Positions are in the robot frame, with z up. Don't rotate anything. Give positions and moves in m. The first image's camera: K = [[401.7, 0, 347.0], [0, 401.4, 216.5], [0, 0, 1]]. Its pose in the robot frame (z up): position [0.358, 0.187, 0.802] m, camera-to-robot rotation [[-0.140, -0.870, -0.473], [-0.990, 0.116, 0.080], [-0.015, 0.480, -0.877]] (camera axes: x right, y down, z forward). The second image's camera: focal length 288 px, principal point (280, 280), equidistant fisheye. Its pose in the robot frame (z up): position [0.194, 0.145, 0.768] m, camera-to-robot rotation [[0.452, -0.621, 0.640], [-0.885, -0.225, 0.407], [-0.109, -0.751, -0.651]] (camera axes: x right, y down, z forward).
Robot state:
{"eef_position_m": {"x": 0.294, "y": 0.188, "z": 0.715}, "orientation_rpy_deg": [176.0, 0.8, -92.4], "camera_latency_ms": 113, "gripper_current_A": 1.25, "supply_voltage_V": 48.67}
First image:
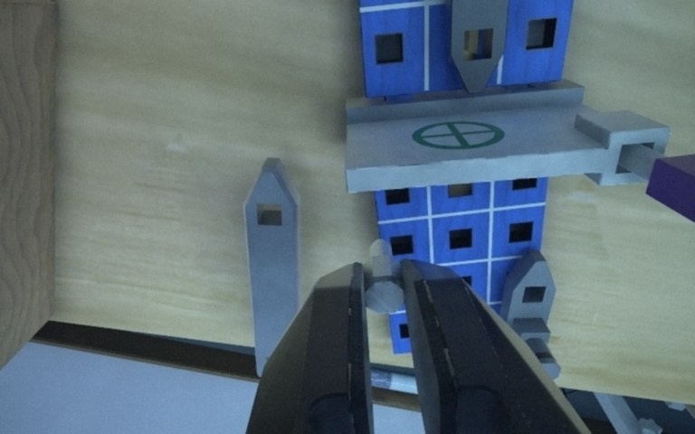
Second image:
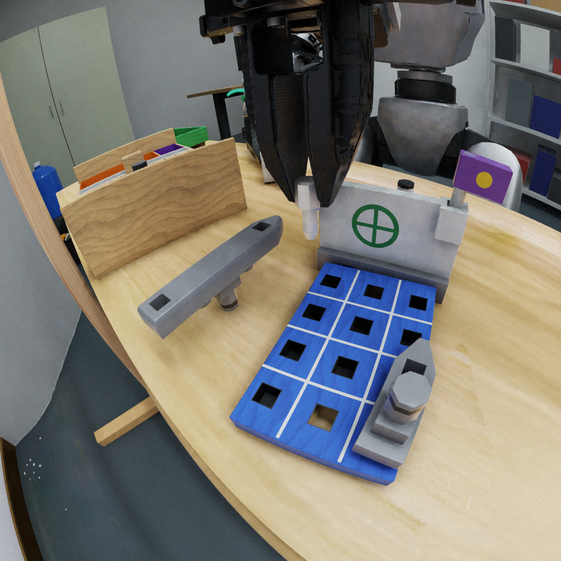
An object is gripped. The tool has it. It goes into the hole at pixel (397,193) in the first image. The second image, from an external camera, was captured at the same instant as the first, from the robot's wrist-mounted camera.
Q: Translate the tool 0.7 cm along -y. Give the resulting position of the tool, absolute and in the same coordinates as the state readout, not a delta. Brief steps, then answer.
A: Now at {"x": 0.294, "y": 0.188, "z": 0.715}
Move by {"x": 0.000, "y": -0.007, "z": 0.000}
x: 0.294 + 0.000 = 0.294
y: 0.188 - 0.007 = 0.181
z: 0.715 + 0.000 = 0.715
Final answer: {"x": 0.294, "y": 0.181, "z": 0.715}
